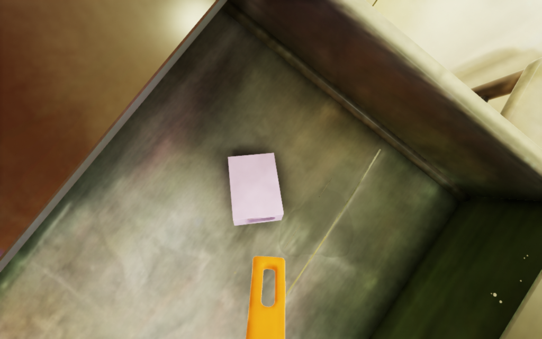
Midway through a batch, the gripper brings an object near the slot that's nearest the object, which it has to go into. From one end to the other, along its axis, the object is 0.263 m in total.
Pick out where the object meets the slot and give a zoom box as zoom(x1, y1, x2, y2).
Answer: zoom(180, 139, 380, 339)
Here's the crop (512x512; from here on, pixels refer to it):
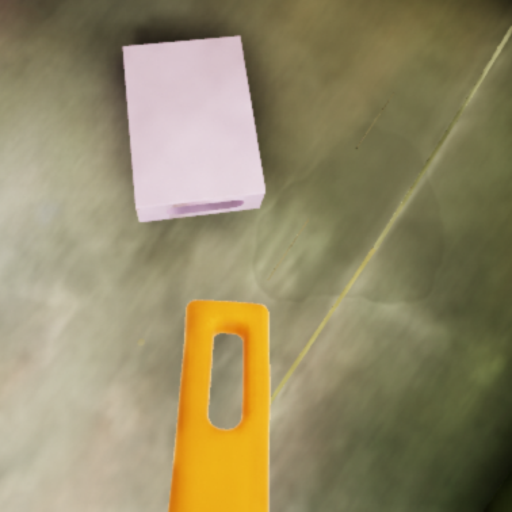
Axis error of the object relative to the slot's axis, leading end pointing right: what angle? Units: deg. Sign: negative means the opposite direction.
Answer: +8
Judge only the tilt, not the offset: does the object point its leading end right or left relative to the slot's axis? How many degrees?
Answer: Right, 8°
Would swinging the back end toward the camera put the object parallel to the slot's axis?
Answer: No
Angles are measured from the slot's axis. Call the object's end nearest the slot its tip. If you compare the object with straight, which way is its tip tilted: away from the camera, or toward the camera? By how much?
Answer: Away from the camera, 31 degrees
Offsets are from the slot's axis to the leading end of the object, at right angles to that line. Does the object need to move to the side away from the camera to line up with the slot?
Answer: Yes
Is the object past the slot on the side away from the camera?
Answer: No
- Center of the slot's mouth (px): [205, 207]
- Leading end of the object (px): [227, 304]
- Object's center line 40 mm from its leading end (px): [221, 462]
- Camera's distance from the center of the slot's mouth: 19.9 cm
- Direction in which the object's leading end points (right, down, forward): [0.03, -0.56, 0.83]
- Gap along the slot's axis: 27.2 mm
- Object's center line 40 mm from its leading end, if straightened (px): [250, 481]
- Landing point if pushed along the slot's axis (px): [214, 202]
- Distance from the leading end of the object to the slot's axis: 4.8 mm
